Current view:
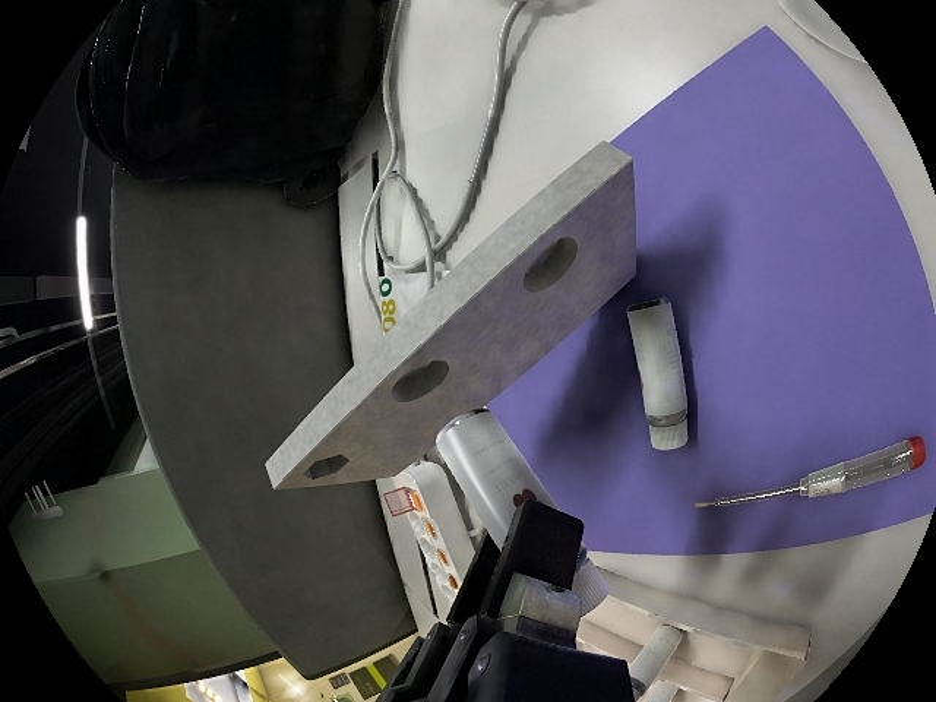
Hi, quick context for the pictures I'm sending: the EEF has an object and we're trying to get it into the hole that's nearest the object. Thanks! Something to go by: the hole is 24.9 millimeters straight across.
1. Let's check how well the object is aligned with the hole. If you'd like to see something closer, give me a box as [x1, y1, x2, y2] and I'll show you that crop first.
[330, 260, 600, 530]
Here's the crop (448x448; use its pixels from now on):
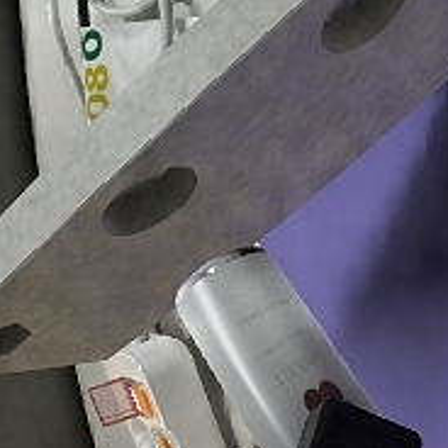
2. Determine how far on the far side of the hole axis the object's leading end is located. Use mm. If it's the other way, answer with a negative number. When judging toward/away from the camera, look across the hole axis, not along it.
4.9
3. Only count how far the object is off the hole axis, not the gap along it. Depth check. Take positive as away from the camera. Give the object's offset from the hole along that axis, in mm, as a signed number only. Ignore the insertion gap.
+4.9
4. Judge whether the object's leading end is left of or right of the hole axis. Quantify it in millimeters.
Right, 4.6 mm
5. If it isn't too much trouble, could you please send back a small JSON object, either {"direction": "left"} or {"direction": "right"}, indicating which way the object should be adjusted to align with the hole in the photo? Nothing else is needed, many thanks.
{"direction": "left"}
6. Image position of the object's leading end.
(219, 275)
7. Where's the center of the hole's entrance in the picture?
(150, 203)
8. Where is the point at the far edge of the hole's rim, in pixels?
(162, 221)
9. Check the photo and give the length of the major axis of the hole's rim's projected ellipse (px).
109 px
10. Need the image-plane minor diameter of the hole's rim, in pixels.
48 px
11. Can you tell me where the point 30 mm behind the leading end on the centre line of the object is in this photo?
(292, 390)
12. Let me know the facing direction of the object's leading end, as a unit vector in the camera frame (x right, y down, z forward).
[-0.50, -0.70, 0.51]
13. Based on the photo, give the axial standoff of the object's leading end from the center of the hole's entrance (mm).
21.7 mm
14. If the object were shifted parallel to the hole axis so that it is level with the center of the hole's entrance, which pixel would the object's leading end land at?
(171, 200)
